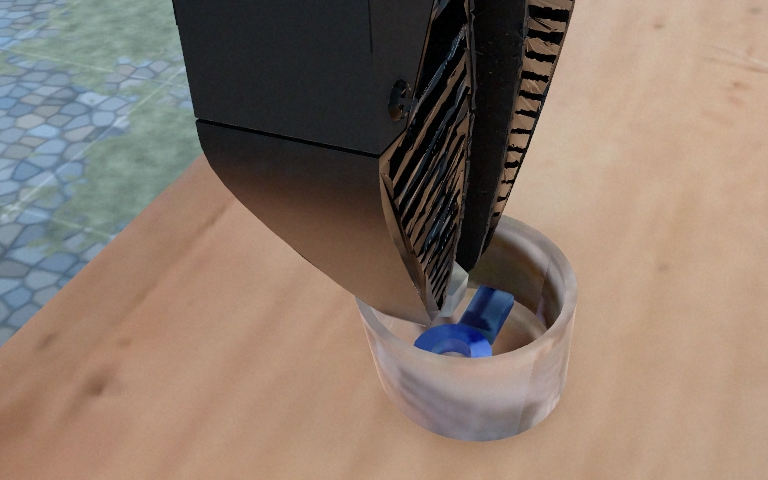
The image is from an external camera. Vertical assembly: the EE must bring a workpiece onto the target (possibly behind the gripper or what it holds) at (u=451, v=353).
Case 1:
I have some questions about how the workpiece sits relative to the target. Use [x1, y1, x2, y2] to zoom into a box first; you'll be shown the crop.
[350, 210, 580, 440]
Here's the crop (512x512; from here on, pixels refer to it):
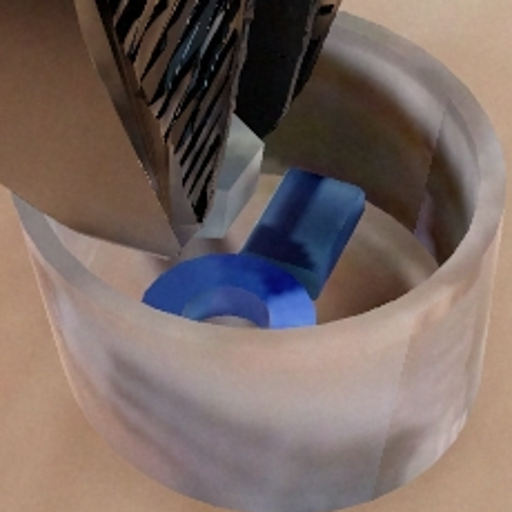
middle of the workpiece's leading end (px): [176, 188]
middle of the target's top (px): [226, 318]
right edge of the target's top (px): [317, 318]
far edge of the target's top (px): [224, 252]
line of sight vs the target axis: 41.8°
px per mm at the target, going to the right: 11.3
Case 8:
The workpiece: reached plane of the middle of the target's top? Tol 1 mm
no
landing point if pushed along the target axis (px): [180, 350]
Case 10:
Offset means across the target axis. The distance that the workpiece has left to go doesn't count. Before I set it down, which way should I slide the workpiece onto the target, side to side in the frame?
Right
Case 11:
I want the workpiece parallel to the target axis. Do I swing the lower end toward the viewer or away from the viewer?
away
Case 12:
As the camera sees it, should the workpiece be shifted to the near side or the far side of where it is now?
the far side
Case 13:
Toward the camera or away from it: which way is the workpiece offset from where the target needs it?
Toward
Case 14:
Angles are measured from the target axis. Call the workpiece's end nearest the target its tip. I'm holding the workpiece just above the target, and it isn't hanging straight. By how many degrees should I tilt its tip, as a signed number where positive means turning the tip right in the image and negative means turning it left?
6.3°
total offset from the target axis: 6 mm
